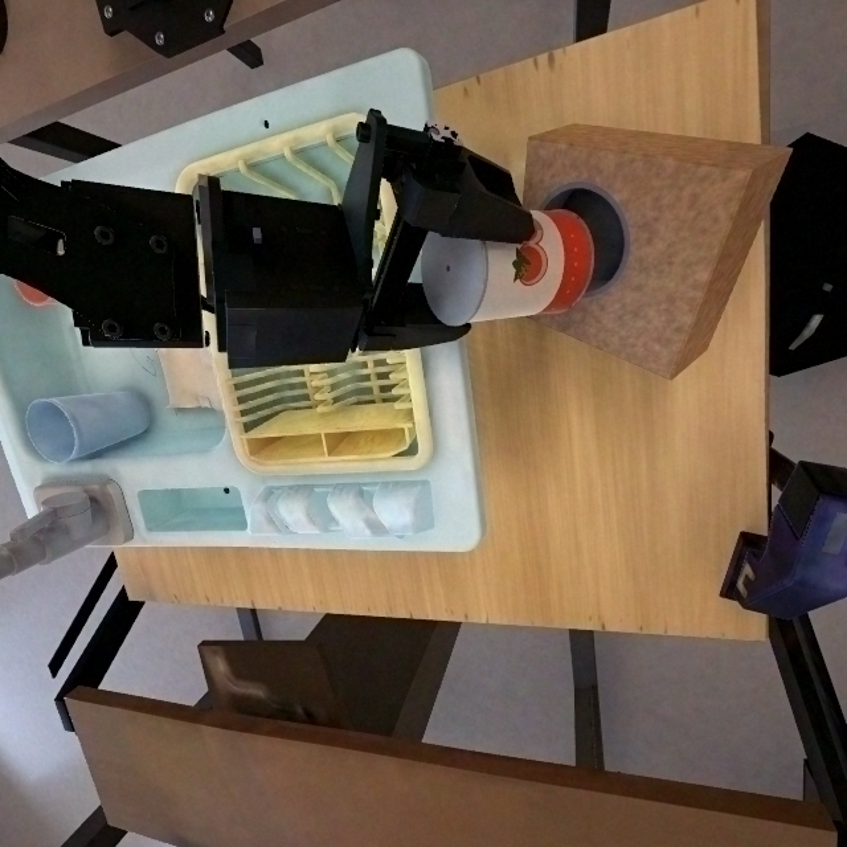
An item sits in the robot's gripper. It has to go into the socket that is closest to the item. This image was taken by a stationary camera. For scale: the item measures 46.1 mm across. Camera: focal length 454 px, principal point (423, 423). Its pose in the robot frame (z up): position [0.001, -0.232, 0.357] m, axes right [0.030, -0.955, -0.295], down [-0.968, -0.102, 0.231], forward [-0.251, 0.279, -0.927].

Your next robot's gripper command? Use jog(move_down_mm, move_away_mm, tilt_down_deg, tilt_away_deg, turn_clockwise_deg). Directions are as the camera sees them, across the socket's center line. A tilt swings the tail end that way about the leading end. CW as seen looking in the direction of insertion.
jog(-3.5, -4.9, 17, -1, 0)
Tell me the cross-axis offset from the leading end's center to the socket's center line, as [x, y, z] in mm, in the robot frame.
[4.5, -1.8, 3.5]
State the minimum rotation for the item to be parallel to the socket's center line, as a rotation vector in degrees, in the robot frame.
[6, -11, 11]
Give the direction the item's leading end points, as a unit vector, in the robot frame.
[0.10, -0.67, -0.74]
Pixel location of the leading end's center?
(554, 263)
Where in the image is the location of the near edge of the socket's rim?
(620, 221)
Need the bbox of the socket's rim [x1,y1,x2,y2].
[536, 188, 624, 292]
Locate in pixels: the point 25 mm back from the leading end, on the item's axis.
(513, 265)
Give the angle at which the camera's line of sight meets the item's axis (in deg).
44
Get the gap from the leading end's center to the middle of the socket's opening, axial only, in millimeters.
14
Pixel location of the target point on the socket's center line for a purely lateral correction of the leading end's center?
(558, 252)
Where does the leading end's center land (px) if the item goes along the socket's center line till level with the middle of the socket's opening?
(571, 254)
